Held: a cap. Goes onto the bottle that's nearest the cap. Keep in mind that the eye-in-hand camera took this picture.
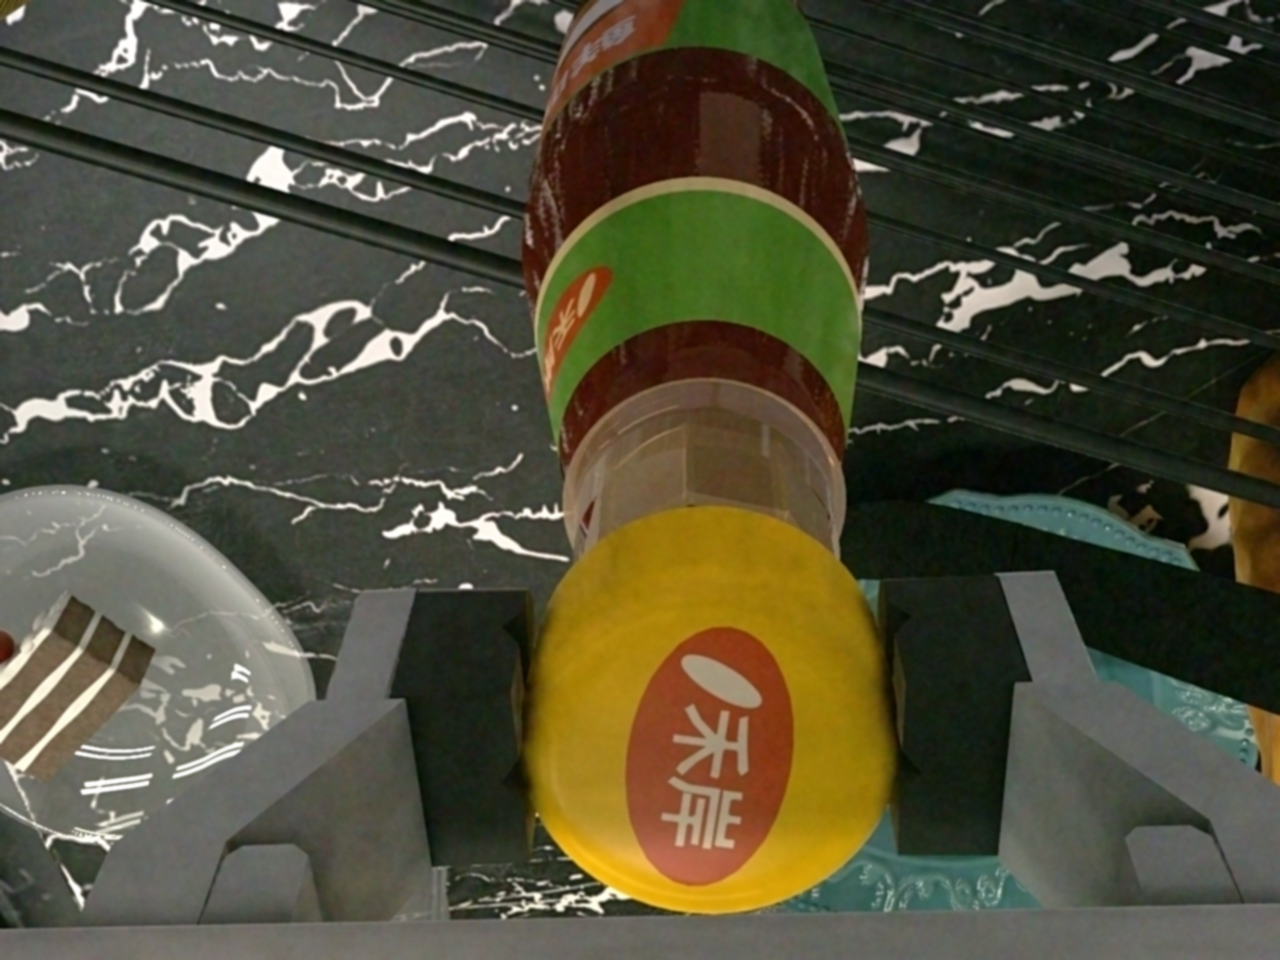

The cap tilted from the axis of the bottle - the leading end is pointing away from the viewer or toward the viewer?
away
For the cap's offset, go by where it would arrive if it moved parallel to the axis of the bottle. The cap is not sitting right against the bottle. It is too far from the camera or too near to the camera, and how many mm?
Too near to the camera, by 2.0 mm.
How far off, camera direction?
2.0 mm too close to the camera.
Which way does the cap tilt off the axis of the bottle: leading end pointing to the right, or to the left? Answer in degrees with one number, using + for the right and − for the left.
0
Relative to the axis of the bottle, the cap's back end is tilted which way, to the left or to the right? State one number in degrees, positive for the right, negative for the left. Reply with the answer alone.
0
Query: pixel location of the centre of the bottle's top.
(707, 603)
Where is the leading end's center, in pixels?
(707, 668)
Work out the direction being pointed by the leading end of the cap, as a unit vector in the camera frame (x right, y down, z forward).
[0.03, -0.31, 0.95]
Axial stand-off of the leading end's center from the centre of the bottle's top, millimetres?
13.0 mm
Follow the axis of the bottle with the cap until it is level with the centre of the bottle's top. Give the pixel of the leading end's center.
(705, 586)
